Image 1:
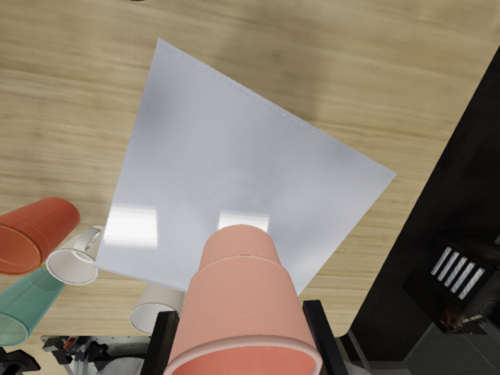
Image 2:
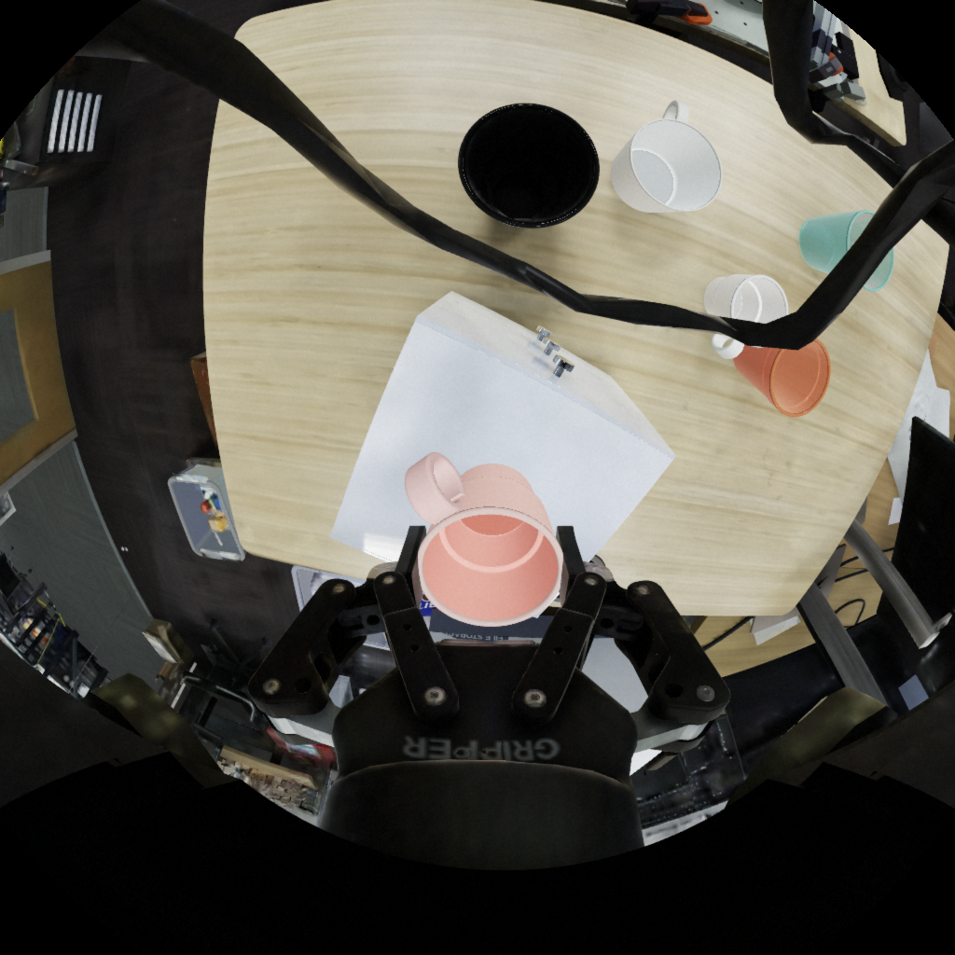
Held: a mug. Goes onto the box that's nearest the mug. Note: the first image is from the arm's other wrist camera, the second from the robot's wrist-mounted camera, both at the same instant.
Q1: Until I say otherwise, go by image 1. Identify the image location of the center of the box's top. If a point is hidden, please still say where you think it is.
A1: (239, 222)
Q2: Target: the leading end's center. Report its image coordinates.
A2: (239, 249)
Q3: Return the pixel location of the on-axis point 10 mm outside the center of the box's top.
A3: (240, 230)
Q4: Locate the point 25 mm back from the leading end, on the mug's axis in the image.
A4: (240, 283)
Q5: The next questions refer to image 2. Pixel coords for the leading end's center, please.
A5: (492, 501)
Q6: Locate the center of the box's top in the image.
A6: (490, 501)
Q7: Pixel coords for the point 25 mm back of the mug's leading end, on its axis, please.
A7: (491, 524)
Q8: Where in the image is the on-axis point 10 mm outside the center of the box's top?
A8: (490, 511)
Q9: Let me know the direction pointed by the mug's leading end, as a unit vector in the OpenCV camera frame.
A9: [0.05, -0.41, 0.91]
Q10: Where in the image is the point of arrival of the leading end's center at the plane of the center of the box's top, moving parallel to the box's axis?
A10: (492, 486)
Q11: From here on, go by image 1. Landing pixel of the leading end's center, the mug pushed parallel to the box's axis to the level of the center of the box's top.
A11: (238, 234)
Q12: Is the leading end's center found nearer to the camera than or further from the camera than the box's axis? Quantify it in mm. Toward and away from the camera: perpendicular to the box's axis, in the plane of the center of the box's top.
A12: 11 mm further
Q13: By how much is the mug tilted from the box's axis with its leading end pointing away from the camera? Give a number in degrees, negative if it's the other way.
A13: -7
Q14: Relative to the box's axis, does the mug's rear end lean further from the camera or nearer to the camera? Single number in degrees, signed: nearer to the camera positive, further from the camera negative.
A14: -7
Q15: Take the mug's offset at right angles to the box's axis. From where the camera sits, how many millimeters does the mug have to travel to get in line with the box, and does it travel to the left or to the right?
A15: 1 mm, to the right
